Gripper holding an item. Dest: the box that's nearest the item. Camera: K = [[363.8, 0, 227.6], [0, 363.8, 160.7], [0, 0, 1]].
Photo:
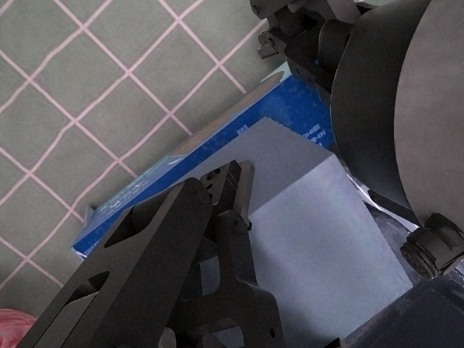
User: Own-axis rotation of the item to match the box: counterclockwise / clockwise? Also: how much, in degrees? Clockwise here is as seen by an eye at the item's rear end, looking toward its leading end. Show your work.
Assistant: Across its leading end, its midline runs from (193, 244) to (304, 163)
Matched to the box, that would run from (194, 245) to (303, 162)
So it's rolled about 1° clockwise
Answer: 1° counterclockwise
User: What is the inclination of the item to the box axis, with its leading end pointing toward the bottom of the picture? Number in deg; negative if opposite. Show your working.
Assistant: Leading end at (249, 204)
50 mm back along its center line: (282, 251)
If it were straight, that would be at (275, 240)
The difference has a component of 11.9 px toward the bottom of the picture
At about 2.23 px/mm, that's 11.9 / 2.23 = 5.3 mm
Its rear end leans asin(5.3 / 50) = 6° that way, so its leading end points toward the top of the picture
Answer: -6
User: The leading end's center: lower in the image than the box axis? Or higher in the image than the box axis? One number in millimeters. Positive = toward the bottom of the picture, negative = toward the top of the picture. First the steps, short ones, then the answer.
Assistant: Leading end at (249, 204), box at (240, 165)
Gap along the axis ≈ 16.7 mm
Pushed straight on, it lands at (243, 195)
Its miss has a component of 30.6 px toward the bottom of the picture
Scale that way ≈ 1.65 px/mm
Offset = 30.6 / 1.65 = 18.5 mm
Answer: 18.5
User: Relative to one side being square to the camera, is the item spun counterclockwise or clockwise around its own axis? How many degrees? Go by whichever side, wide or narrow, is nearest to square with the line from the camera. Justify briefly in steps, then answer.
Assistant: Across its leading end, its midline runs from (193, 244) to (304, 163)
Square to the camera, that would run from (192, 243) to (305, 164)
So it's rolled about 1° counterclockwise
Answer: 1° counterclockwise
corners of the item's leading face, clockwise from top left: (152, 197), (271, 111), (333, 209), (229, 286)
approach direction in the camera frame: [-0.17, -0.19, 0.97]
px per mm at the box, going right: 1.7
